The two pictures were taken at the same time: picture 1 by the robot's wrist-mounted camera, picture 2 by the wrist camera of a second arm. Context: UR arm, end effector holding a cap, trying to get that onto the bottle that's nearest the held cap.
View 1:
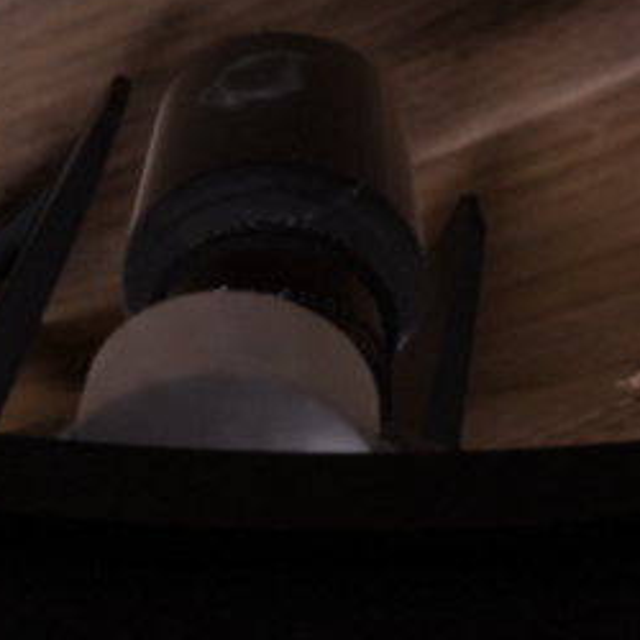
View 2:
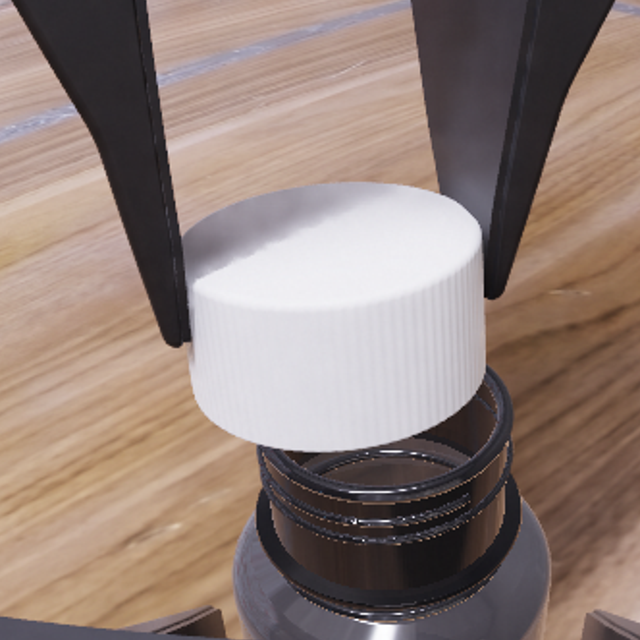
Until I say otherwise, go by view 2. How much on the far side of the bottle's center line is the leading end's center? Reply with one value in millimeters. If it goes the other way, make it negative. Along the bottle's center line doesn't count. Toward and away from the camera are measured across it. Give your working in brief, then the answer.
View 2: leading end at [338, 367], bottle at [383, 404]
View 1: leading end at [230, 409], bottle at [265, 414]
Let g be the gap along the axis, d the offset away from view 2's camera, and s the offset to the right in view 2
s ≈ -5.4 mm
In view 2 it looks 4.9 mm out along the axis: 0.78 g + 0.62 d + 0.02 s = 4.9
In view 1 it looks -0.4 mm out along the axis: 0.67 g - 0.72 d + 0.18 s = -0.4
Solving: g = 4.1 mm, d = 3.0 mm
Final answer: 3.0

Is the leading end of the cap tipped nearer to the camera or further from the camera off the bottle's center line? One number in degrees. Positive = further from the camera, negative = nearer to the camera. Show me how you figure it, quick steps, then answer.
If it were straight, the cap would be seen about 54° from end-on
It's seen about 60° from end-on
Its rear end leans 60 - 54 = 6° further from the camera, so its leading end points nearer to the camera
Final answer: -6

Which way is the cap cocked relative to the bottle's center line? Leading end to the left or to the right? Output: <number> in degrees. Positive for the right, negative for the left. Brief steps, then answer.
Leading end at [338, 367]
10 mm back along its center line: [331, 297]
If it were straight, that would be at [333, 301]
The difference has a component of 1.8 px to the left
At about 8.19 px/mm, that's 1.8 / 8.19 = 0.2 mm
Its rear end leans asin(0.2 / 10) = 1° that way, so its leading end points to the right
Final answer: 1

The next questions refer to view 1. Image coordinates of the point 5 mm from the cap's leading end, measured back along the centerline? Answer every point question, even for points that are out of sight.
[228, 431]

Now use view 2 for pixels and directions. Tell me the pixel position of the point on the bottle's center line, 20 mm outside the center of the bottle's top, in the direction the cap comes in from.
[376, 268]

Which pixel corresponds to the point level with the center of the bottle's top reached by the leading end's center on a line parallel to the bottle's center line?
[340, 392]

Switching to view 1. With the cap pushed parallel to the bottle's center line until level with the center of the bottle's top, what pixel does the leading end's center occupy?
[232, 389]

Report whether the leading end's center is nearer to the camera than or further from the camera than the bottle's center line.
Nearer

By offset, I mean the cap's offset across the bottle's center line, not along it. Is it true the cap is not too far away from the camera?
Yes
